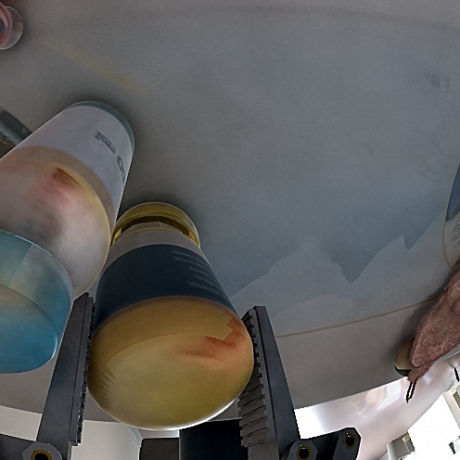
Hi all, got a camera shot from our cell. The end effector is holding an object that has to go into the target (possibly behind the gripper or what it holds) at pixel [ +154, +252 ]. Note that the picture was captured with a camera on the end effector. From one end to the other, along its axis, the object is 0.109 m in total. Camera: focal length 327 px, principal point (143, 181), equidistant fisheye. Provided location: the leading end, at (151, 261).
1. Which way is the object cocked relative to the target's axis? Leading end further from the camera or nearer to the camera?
Further
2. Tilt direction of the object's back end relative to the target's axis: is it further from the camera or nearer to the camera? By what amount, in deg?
Nearer, 13 deg
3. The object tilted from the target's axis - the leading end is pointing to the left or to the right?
Left
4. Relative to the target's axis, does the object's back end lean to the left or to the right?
Right
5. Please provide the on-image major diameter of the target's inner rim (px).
84 px
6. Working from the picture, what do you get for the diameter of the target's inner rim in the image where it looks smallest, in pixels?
67 px
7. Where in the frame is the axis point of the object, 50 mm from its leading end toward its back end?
(158, 305)
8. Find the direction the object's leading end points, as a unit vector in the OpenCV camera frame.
[-0.05, -0.20, 0.98]
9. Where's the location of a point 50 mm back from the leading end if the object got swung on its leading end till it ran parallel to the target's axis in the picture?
(147, 321)
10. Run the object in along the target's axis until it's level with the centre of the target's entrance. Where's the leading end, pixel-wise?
(151, 249)
